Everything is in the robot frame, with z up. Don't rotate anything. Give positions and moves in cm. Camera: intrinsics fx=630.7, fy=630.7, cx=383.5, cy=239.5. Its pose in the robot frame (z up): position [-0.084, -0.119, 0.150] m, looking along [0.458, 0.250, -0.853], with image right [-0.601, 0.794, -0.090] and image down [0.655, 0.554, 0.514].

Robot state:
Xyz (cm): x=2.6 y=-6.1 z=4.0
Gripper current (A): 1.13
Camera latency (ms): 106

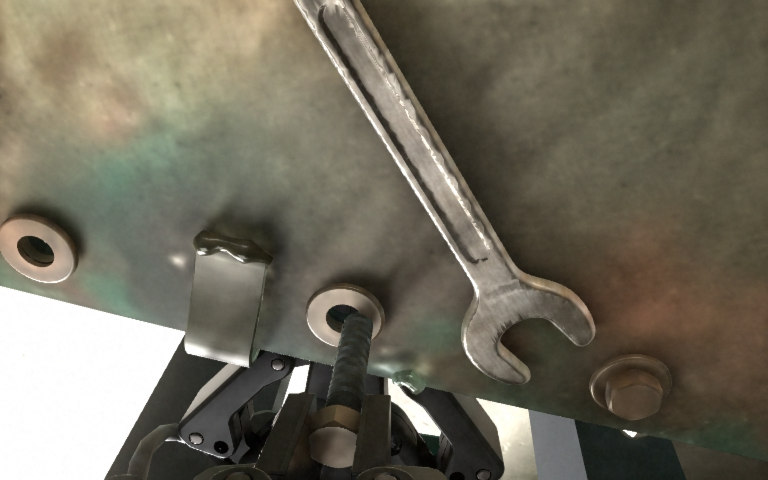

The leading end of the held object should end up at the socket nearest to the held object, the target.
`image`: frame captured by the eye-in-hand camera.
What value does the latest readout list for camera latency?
106 ms

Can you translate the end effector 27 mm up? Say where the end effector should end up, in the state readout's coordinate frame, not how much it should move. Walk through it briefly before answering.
Now at x=2.6 y=-6.1 z=4.0
Move by x=0.0 y=0.0 z=2.7
x: 2.6 + 0.0 = 2.6
y: -6.1 + 0.0 = -6.1
z: 4.0 + 2.7 = 6.7
Answer: x=2.6 y=-6.1 z=6.7

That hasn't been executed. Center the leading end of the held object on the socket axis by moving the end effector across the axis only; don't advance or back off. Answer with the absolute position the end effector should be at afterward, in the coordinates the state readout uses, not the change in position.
x=2.8 y=-6.5 z=4.0
